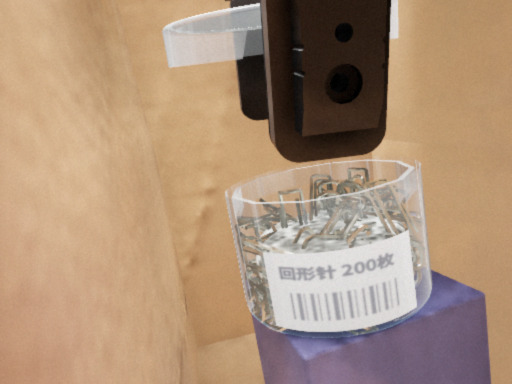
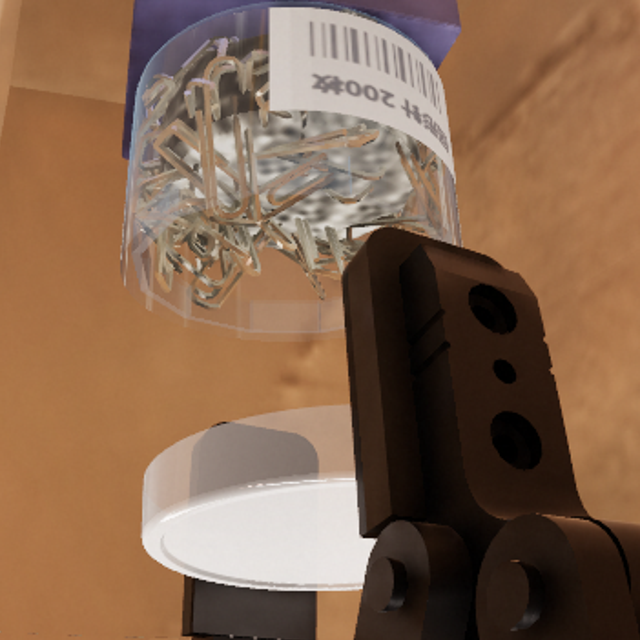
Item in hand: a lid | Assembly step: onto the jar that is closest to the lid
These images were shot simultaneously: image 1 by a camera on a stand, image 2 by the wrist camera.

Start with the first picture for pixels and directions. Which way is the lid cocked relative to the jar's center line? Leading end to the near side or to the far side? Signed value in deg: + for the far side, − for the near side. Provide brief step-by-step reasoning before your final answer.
If it were straight, the lid would be seen about 97° from end-on
It's seen about 91° from end-on
Its rear end leans 97 - 91 = 6° to the near side, so its leading end points to the far side
Final answer: 6
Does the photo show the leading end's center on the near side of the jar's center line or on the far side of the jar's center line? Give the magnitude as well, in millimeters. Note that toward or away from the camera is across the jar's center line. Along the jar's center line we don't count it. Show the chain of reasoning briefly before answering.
The first picture: leading end at [280, 53], jar at [318, 178]
The second picture: leading end at [344, 488], jar at [292, 273]
Let g be the gap along the axis, d the offset away from the first picture's camera, and s the offset to the right in the first picture
s ≈ -5.2 mm
In the first picture it looks 33.3 mm out along the axis: 0.98 g + 0.19 d = 33.3
In the second picture it looks 6.9 mm across the axis (right is positive): -0.6 d - 0.8 s = 6.9
Solving: g = 34.9 mm, d = -4.6 mm
Final answer: Near side, 4.6 mm
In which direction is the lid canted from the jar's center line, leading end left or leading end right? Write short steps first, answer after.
Leading end at [280, 53]
10 mm back along its center line: [276, 11]
If it were straight, that would be at [274, 12]
The difference has a component of 2.6 px right
At about 4.01 px/mm, that's 2.6 / 4.01 = 0.6 mm
Its rear end leans asin(0.6 / 10) = 3° that way, so its leading end points left
Final answer: Left
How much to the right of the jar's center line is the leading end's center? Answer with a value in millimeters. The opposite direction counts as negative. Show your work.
Leading end at [280, 53], jar at [318, 178]
Gap along the axis ≈ 34.8 mm
Pushed straight on, it lands at [300, 184]
Its miss has a component of 18.6 px left
Scale that way ≈ 3.61 px/mm
Offset = 18.6 / 3.61 = 5.2 mm
Final answer: -5.2
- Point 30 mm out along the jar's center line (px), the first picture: [303, 70]
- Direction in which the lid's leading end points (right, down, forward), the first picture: [0.12, 0.94, 0.31]
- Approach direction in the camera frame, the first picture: [0.17, 0.96, 0.20]
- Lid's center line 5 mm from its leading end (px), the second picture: [345, 521]
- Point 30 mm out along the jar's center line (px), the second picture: [295, 457]
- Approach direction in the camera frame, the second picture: [-0.02, -0.95, 0.32]
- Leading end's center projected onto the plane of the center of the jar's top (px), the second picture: [336, 270]
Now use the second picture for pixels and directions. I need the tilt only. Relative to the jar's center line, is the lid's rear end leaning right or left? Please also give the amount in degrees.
Right, 1°
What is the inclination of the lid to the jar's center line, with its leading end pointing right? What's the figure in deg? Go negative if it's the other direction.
-1
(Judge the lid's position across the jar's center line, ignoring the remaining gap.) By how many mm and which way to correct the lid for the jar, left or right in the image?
6.9 mm left
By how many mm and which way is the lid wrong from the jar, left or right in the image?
6.9 mm right
